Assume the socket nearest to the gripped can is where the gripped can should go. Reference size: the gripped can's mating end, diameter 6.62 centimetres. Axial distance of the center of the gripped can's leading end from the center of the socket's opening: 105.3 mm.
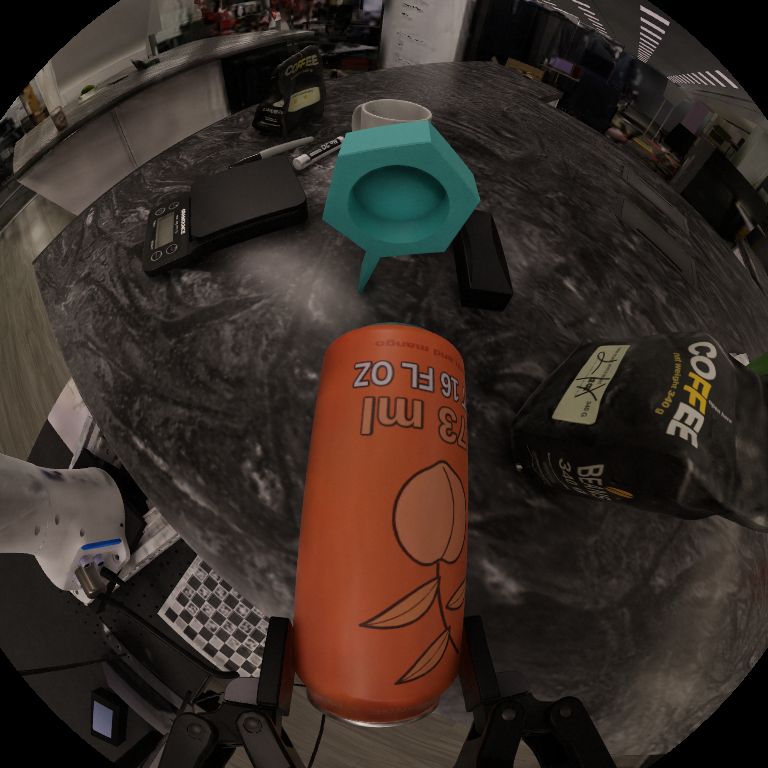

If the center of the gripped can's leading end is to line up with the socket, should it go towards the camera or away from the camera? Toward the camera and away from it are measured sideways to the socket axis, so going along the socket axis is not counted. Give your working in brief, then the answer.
Leading end at [394, 352], socket at [398, 207]
Gap along the axis ≈ 105.3 mm
Pushed straight in, it lands at [399, 214]
Its miss has a component of 6.9 px away from the camera
Scale that way ≈ 1.14 px/mm
Offset = 6.9 / 1.14 = 6.1 mm
So: Towards
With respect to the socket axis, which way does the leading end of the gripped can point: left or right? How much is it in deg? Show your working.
Leading end at [394, 352]
50 mm back along its center line: [388, 454]
If it were straight, that would be at [389, 456]
The difference has a component of 1.0 px left
At about 2.34 px/mm, that's 1.0 / 2.34 = 0.4 mm
Its rear end leans asin(0.4 / 50) = 0° that way
So: 0°
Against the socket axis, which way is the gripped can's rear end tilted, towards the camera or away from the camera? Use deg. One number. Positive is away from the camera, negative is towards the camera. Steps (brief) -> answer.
If it were straight, the gripped can would be seen about 63° from end-on
It's seen about 59° from end-on
Its rear end leans 63 - 59 = 4° towards the camera, so its leading end points away from the camera
So: -4
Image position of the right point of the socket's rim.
[449, 211]
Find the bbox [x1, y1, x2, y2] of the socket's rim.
[347, 165, 449, 243]
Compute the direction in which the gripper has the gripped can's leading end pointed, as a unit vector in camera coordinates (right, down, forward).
[0.06, -0.90, 0.43]
